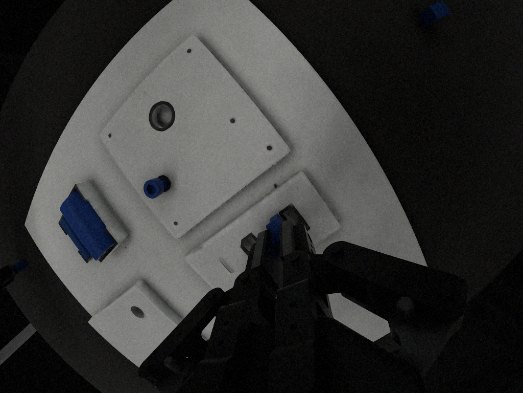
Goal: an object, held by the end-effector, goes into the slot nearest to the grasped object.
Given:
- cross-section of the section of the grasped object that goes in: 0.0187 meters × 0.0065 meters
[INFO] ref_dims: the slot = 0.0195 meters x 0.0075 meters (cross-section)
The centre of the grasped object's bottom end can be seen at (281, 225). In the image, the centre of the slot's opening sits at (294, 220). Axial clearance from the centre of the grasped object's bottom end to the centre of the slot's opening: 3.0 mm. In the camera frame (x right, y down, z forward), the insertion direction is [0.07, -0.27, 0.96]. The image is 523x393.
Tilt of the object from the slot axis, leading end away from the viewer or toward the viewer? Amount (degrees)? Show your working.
Leading end at (281, 225)
10 mm back along its center line: (281, 232)
If it were straight, that would be at (282, 231)
The difference has a component of 1.6 px away from the viewer
At about 1.39 px/mm, that's 1.6 / 1.39 = 1.2 mm
Its tail end leans asin(1.2 / 10) = 7° that way, so its leading end points toward the viewer
Final answer: 7° toward
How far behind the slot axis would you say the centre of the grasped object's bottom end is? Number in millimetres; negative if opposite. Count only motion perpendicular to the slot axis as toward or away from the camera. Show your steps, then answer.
Leading end at (281, 225), slot at (294, 220)
Gap along the axis ≈ 3.0 mm
Pushed straight in, it lands at (281, 223)
Its miss has a component of 1.2 px away from the viewer
Scale that way ≈ 1.31 px/mm
Offset = 1.2 / 1.31 = 0.9 mm
Final answer: 0.9
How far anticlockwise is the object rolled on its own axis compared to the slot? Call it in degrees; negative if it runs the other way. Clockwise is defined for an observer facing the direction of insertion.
1
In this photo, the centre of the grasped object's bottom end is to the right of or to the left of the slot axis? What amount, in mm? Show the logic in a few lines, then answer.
Leading end at (281, 225), slot at (294, 220)
Gap along the axis ≈ 3.0 mm
Pushed straight in, it lands at (281, 223)
Its miss has a component of 13.4 px to the left
Scale that way ≈ 1.42 px/mm
Offset = 13.4 / 1.42 = 9.4 mm
Final answer: 9.4 mm left
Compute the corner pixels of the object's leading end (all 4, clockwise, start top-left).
(269, 218), (277, 213), (293, 231), (286, 236)
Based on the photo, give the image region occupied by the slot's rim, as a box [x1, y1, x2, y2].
[282, 207, 306, 233]
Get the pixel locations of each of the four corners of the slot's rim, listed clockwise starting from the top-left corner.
(282, 213), (291, 207), (306, 228), (298, 233)
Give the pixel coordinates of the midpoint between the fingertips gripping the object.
(281, 243)
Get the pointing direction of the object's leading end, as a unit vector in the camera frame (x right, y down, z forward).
[0.07, -0.38, 0.92]
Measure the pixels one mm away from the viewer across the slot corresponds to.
1.3
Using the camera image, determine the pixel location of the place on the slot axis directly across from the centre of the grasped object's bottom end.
(295, 222)
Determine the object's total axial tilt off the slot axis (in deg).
7
